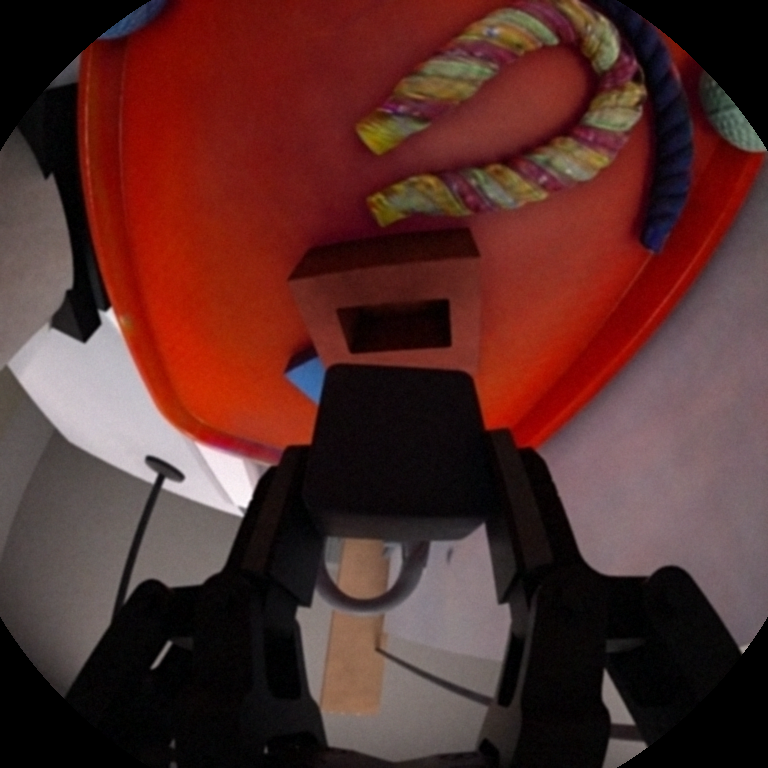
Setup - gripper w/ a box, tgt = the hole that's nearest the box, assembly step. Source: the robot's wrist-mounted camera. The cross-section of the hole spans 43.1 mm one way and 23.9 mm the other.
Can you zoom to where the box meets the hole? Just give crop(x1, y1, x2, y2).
crop(200, 230, 590, 620)
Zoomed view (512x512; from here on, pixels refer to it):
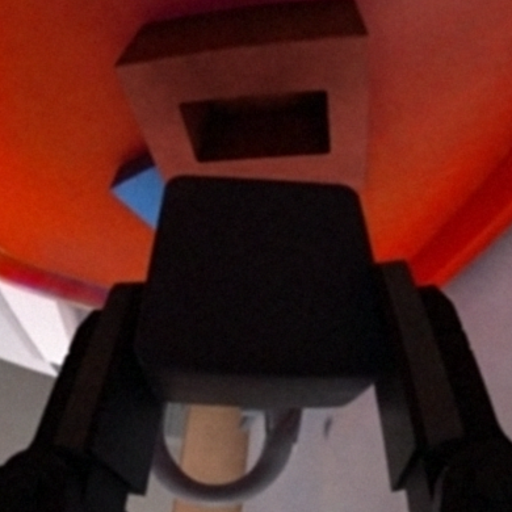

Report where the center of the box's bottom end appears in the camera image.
x=258, y=211

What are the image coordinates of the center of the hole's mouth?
x=256, y=128

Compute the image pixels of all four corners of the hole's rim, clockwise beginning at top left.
x=176, y=103, x=327, y=88, x=331, y=153, x=197, y=163

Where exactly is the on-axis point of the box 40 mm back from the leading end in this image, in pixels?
x=261, y=378

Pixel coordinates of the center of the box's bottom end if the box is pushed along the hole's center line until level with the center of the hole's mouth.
x=266, y=123

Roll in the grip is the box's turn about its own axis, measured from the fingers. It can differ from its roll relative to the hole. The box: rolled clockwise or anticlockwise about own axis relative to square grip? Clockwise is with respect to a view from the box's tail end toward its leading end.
clockwise

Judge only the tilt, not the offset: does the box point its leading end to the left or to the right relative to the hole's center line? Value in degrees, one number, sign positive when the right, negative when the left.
-5

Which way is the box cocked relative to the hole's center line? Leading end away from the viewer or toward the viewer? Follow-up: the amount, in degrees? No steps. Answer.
away, 1 degree

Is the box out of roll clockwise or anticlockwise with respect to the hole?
clockwise

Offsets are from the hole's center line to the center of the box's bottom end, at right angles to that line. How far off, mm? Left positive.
-2.8 mm

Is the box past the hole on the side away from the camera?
No

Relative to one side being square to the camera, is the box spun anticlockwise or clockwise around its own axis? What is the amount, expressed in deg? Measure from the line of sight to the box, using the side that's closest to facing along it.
clockwise, 7 degrees
